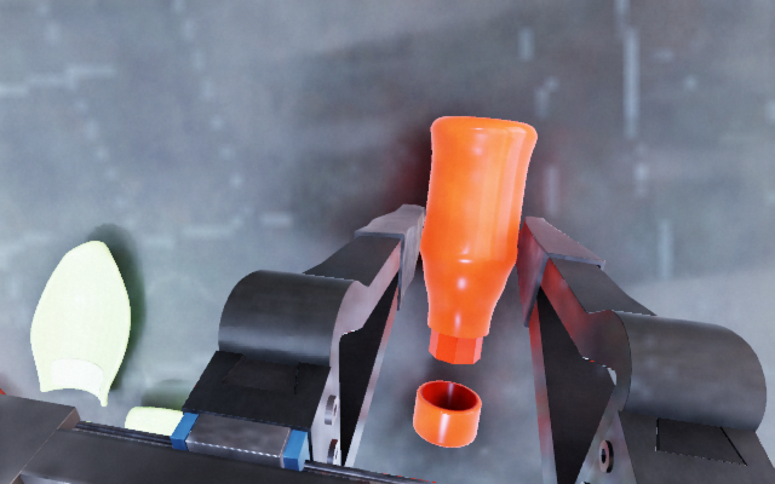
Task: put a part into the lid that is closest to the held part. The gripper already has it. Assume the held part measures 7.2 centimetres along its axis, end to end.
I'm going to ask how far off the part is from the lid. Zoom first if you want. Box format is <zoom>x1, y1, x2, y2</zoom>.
<zoom>240, 140, 560, 460</zoom>
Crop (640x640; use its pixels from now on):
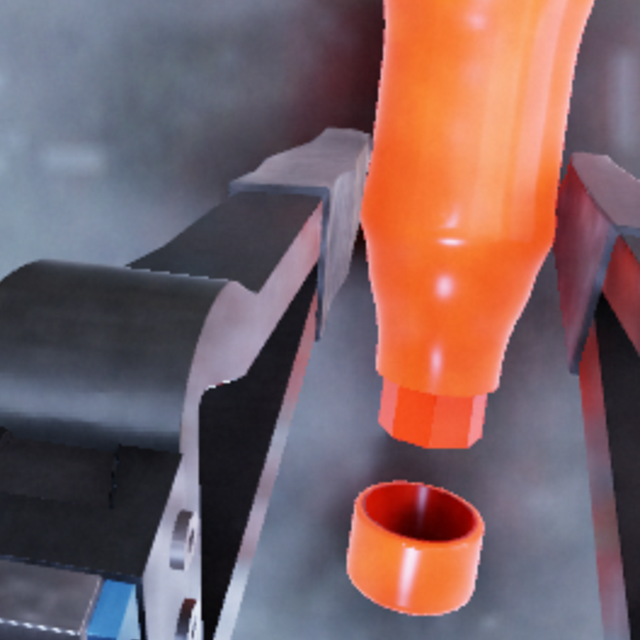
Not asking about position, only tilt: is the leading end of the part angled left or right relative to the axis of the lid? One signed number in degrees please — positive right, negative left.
1
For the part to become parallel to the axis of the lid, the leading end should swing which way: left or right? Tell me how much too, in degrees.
Left, 1°
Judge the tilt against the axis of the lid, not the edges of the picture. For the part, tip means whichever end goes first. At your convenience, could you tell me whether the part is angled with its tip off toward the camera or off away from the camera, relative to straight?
Toward
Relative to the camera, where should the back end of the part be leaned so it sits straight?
Toward the camera
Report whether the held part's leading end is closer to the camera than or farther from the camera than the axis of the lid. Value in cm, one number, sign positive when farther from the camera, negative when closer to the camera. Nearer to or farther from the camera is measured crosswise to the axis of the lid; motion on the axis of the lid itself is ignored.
0.21
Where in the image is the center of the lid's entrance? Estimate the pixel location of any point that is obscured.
(419, 511)
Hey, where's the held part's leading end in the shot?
(429, 429)
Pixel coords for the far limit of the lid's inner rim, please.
(423, 486)
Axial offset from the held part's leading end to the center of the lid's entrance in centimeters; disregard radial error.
1.29 cm
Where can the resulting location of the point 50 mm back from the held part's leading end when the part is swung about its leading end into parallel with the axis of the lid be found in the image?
(478, 112)
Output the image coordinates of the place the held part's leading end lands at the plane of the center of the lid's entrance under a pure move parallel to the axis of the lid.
(417, 504)
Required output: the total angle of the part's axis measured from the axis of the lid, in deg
2°
